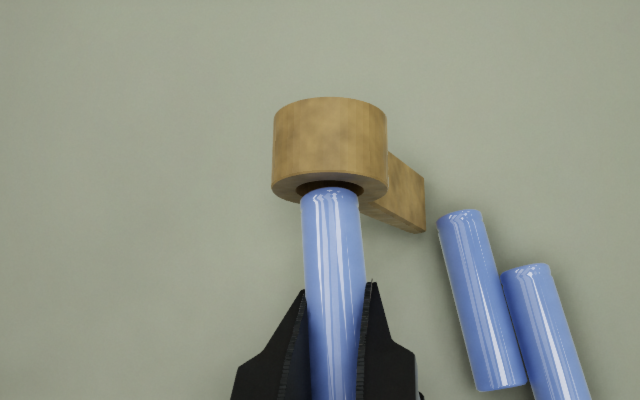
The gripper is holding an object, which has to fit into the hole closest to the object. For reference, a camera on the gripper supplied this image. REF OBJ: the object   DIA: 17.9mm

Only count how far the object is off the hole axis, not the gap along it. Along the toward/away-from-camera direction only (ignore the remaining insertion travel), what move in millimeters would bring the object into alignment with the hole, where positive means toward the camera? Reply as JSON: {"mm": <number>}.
{"mm": -1.7}
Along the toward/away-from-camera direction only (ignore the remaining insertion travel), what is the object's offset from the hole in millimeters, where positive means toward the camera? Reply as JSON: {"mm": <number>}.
{"mm": 1.7}
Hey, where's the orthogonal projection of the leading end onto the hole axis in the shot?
(329,199)
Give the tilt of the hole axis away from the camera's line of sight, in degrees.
73
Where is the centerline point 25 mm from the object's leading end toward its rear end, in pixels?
(334,275)
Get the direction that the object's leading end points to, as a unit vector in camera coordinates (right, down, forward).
[-0.07, -0.90, 0.42]
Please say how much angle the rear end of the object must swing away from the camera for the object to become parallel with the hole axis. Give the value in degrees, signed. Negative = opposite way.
+9
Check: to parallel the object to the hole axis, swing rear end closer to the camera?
No
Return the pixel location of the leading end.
(328,198)
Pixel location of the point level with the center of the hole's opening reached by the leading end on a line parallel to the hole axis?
(328,189)
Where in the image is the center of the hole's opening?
(329,191)
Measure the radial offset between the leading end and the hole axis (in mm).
1.8
